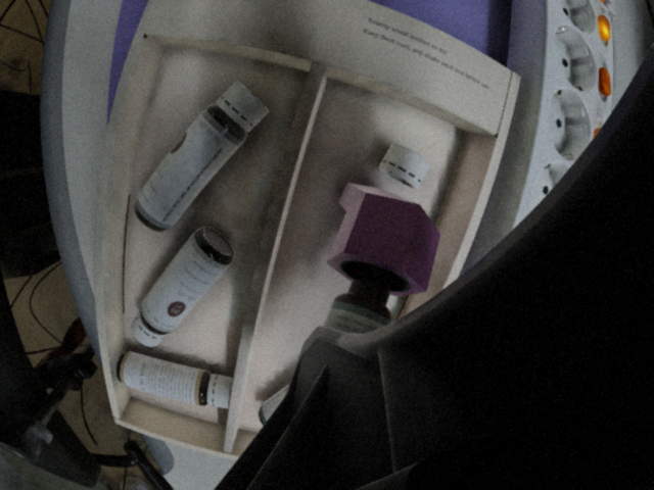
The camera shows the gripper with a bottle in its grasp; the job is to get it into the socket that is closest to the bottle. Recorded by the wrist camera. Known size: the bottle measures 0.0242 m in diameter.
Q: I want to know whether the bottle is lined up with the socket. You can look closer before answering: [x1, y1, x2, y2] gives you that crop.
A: [300, 210, 430, 340]
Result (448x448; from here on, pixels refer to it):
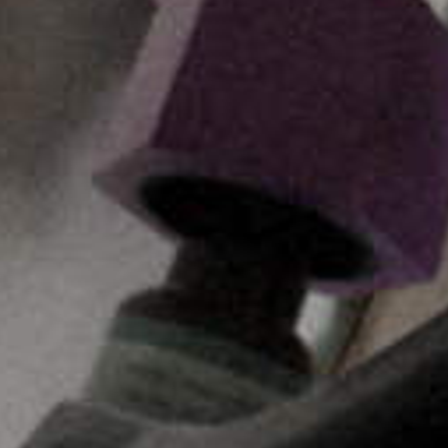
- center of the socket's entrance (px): (256, 232)
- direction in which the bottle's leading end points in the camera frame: [0.36, -0.87, 0.34]
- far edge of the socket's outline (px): (246, 262)
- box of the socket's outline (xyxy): [147, 179, 369, 278]
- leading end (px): (242, 269)
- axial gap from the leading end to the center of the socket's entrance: 3 mm
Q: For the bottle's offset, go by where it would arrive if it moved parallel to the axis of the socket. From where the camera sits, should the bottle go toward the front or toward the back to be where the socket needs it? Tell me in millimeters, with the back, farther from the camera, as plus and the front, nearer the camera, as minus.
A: -6 mm
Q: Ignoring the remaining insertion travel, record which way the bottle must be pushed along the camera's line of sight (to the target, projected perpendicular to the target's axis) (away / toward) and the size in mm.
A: Toward, 6 mm
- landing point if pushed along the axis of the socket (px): (250, 246)
